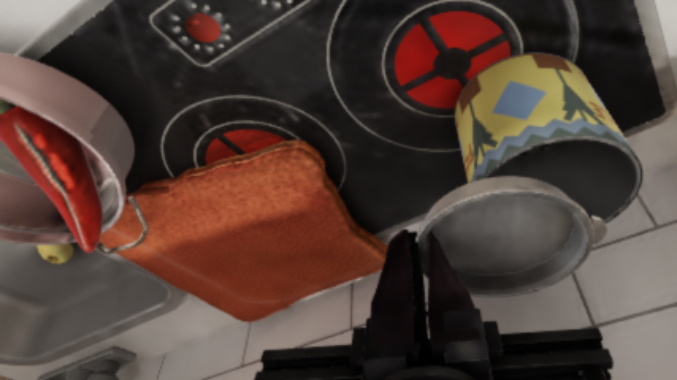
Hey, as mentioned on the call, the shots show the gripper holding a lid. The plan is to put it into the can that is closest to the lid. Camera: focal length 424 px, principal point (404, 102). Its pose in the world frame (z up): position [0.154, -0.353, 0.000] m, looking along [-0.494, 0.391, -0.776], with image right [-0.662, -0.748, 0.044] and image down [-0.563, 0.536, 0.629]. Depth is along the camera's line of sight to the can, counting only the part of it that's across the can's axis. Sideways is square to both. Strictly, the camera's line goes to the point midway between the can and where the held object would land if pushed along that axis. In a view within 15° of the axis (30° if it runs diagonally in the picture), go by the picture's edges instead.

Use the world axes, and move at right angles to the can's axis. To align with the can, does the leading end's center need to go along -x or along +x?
-x
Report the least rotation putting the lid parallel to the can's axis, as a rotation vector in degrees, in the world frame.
[0, -3, 0]
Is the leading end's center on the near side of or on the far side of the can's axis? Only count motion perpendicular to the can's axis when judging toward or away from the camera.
far side
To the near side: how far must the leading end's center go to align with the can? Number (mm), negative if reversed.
2.5
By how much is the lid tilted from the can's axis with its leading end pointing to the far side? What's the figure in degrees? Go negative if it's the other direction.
3
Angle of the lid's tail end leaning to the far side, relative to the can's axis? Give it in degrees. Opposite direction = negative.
-3
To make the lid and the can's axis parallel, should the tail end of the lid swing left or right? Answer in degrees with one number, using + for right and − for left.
1
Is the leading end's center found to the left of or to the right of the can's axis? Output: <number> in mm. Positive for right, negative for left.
-24.4
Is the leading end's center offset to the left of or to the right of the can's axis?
left
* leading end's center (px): (498, 228)
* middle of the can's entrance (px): (556, 196)
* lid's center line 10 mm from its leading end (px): (503, 251)
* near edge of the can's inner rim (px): (543, 144)
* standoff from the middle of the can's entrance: 6.0 mm
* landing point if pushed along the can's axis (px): (494, 215)
